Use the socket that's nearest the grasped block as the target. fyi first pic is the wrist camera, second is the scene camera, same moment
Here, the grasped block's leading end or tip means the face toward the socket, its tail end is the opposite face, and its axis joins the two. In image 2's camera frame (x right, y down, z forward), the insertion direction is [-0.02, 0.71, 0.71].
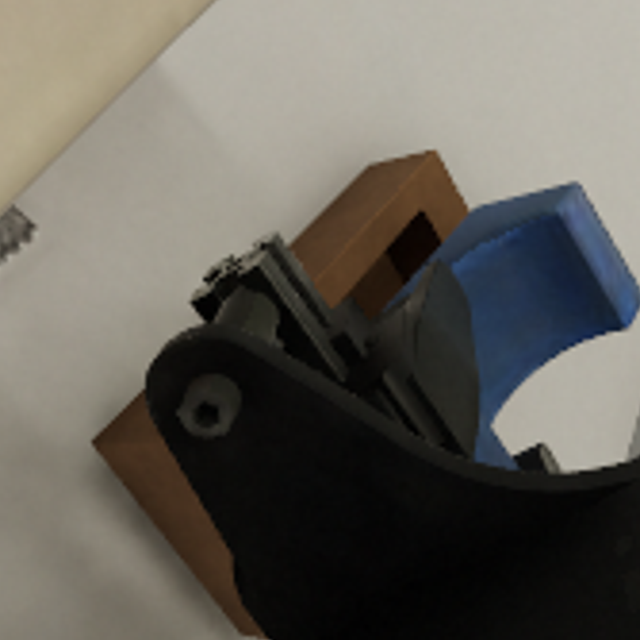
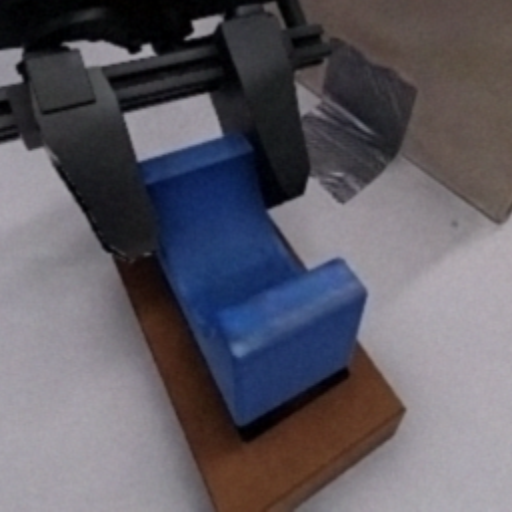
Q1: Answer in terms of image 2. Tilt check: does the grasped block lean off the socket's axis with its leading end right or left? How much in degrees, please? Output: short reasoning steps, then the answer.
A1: Leading end at [239, 294]
20 mm back along its center line: [238, 244]
If it were straight, that would be at [234, 251]
The difference has a component of 4.8 px right
At about 4.3 px/mm, that's 4.8 / 4.3 = 1.1 mm
Its tail end leans asin(1.1 / 20) = 3° that way, so its leading end points left
Final answer: left, 3°
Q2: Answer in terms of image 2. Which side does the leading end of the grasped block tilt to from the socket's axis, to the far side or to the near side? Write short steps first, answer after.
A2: If it were straight, the grasped block would be seen about 29° from end-on
It's seen about 35° from end-on
Its tail end leans 35 - 29 = 6° to the far side, so its leading end points to the near side
Final answer: near side
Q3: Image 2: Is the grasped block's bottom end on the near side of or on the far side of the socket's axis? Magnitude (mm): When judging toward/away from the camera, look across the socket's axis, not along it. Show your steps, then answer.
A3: Image 2: leading end at [239, 294], socket at [243, 308]
Image 1: leading end at [433, 354], socket at [381, 358]
Let g be the gap along the axis, d the offset away from image 2's camera, and s the offset to the right in image 2
s ≈ -0.7 mm
In image 2 it looks 3.5 mm out along the axis: 0.47 g + 0.88 d = 3.5
In image 1 it looks 10.0 mm out along the axis: 0.71 g - 0.67 d - 0.23 s = 10.0
Solving: g = 11.7 mm, d = -2.3 mm
Final answer: near side, 2.3 mm
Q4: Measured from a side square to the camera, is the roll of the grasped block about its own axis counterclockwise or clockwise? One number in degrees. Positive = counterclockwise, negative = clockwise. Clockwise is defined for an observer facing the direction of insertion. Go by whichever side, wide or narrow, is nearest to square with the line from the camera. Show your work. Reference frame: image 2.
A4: Across its leading end, its midline runs from [185, 319] to [288, 272]
Square to the camera, that would run from [181, 298] to [295, 291]
So it's rolled about 25° counterclockwise
Final answer: +25
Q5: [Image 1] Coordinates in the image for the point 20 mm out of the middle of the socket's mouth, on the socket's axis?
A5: [457, 353]
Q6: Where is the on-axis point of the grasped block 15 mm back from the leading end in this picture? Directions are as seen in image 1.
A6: [488, 348]
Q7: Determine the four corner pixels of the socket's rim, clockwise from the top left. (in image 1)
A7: [422, 207], [484, 317], [332, 542], [242, 414]
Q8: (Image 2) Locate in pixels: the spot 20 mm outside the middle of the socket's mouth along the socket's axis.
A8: [239, 269]
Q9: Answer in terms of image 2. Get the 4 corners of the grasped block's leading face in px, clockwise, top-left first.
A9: [146, 237], [240, 202], [352, 365], [238, 432]
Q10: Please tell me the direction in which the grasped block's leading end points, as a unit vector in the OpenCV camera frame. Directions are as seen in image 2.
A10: [-0.06, 0.77, 0.63]
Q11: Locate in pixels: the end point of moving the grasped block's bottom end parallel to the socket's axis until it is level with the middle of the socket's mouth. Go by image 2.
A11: [242, 316]
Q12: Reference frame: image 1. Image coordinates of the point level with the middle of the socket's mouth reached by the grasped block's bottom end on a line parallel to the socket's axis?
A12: [390, 357]
